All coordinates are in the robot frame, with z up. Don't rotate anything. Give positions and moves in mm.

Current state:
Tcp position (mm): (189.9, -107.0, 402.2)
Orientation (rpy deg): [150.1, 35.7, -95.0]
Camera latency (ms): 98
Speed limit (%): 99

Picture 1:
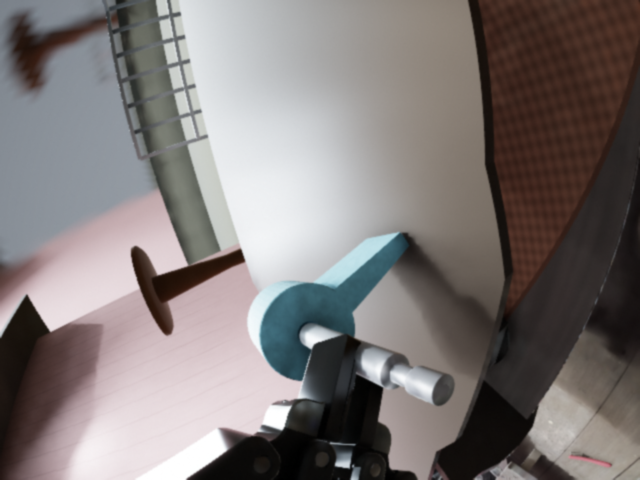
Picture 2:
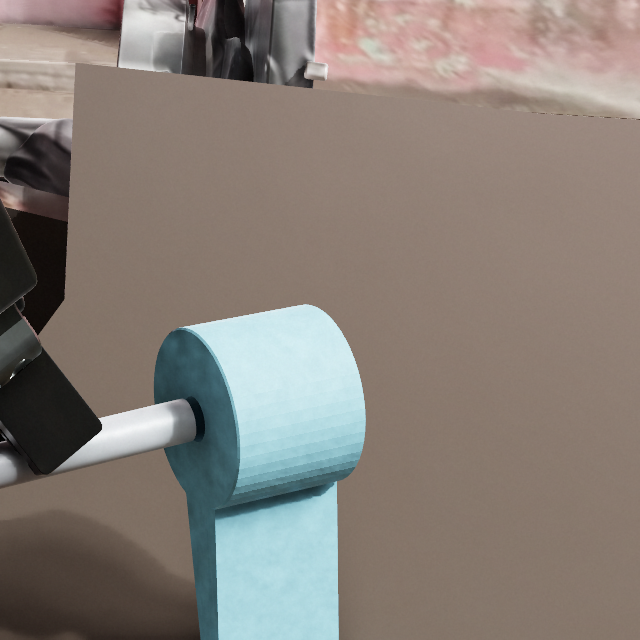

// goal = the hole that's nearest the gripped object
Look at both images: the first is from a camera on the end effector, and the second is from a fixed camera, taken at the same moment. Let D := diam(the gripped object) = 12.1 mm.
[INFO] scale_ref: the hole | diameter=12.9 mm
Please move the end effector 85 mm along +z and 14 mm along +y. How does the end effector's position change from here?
(0.0, 14.0, 85.0)
